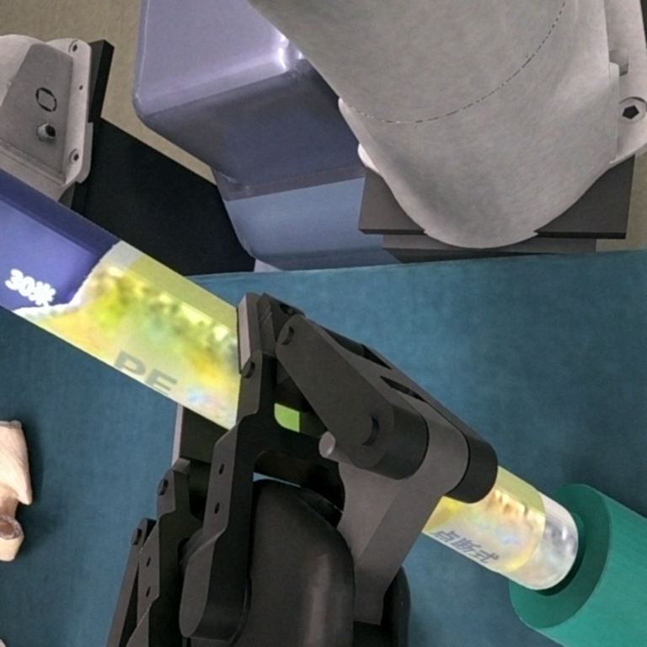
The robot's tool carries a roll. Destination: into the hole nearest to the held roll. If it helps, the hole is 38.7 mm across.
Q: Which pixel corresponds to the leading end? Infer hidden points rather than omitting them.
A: (544, 546)
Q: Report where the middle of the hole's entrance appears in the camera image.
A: (554, 551)
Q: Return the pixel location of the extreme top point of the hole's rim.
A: (572, 511)
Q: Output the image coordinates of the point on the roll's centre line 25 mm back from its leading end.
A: (498, 520)
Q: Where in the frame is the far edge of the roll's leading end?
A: (517, 530)
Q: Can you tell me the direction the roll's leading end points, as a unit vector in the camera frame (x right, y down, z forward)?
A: [0.83, 0.51, 0.23]
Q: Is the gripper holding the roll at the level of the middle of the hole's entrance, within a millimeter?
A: no
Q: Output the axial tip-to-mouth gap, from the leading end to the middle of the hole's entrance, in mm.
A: 14
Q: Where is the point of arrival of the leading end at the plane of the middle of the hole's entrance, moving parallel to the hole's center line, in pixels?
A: (574, 563)
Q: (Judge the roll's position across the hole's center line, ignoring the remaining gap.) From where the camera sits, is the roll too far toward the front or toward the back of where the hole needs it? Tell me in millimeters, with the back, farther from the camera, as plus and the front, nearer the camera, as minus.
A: -15 mm
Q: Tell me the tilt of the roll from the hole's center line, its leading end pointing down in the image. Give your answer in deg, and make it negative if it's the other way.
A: 0
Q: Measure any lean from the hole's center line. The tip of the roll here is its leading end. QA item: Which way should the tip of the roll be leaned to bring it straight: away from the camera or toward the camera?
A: The tip should be leaned 12° toward the camera.
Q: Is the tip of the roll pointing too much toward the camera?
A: No
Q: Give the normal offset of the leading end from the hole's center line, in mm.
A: 15
